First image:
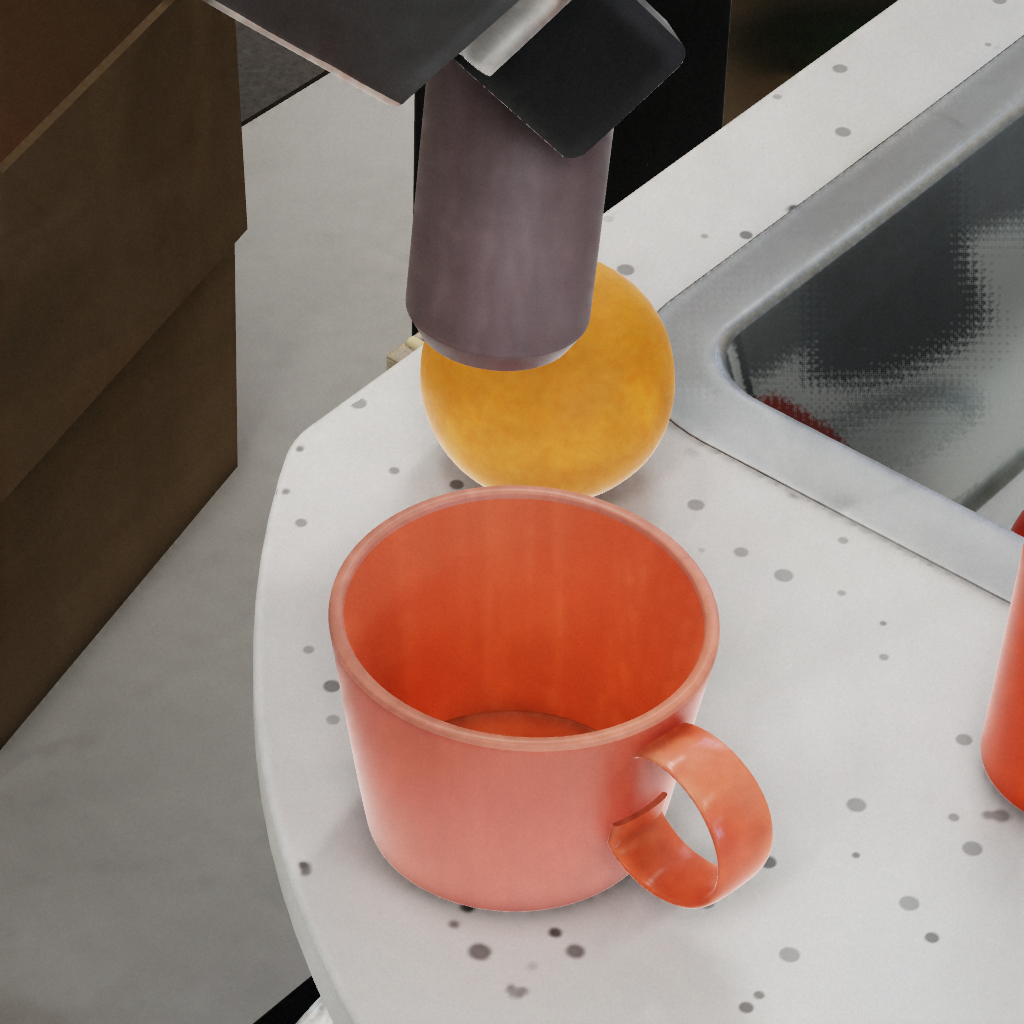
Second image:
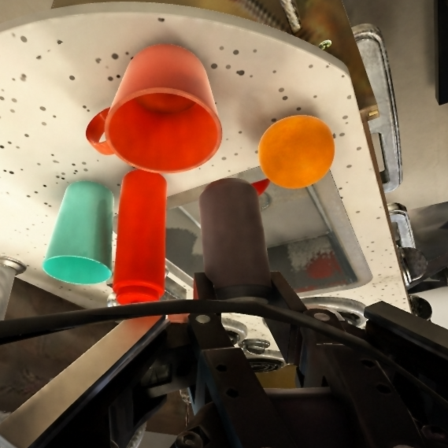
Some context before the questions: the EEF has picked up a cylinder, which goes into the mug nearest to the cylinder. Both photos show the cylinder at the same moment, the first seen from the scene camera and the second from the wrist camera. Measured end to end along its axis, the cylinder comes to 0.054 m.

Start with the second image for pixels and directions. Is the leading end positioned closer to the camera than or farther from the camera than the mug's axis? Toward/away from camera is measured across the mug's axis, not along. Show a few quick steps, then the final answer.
The second image: leading end at (227, 191), mug at (163, 137)
The first image: leading end at (495, 330), mug at (525, 612)
Let g be the gap along the axis, d the offset away from the second image's camera, and s the offset to the right in the second image
s ≈ 31.0 mm
In the second image it looks 22.5 mm out along the axis: 0.72 g + 0.69 d - 0.08 s = 22.5
In the first image it looks -6.5 mm across the axis (right is positive): 0.91 d - 0.41 s = -6.5
Solving: g = 28.2 mm, d = 6.8 mm
=> Farther
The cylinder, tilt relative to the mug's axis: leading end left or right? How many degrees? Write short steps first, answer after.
Leading end at (227, 191)
50 mm back along its center line: (239, 294)
If it were straight, that would be at (231, 290)
The difference has a component of 9.3 px right
At about 2.46 px/mm, that's 9.3 / 2.46 = 3.8 mm
Its back end leans asin(3.8 / 50) = 4° that way, so its leading end points left
=> 4 deg left
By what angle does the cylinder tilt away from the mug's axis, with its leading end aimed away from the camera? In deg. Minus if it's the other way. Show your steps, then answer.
If it were straight, the cylinder would be seen about 53° from end-on
It's seen about 59° from end-on
Its back end leans 59 - 53 = 6° farther from the camera, so its leading end points closer to the camera
=> -6
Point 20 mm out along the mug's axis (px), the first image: (530, 509)
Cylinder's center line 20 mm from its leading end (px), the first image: (508, 213)
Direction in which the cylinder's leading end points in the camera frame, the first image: [-0.10, 0.82, 0.56]
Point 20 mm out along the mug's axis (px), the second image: (161, 168)
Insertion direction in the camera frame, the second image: [0.04, -0.87, 0.49]
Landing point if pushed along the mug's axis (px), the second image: (225, 146)
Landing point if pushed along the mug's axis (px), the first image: (489, 475)
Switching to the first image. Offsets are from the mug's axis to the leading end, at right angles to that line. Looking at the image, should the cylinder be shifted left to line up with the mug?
No
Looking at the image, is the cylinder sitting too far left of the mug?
Yes
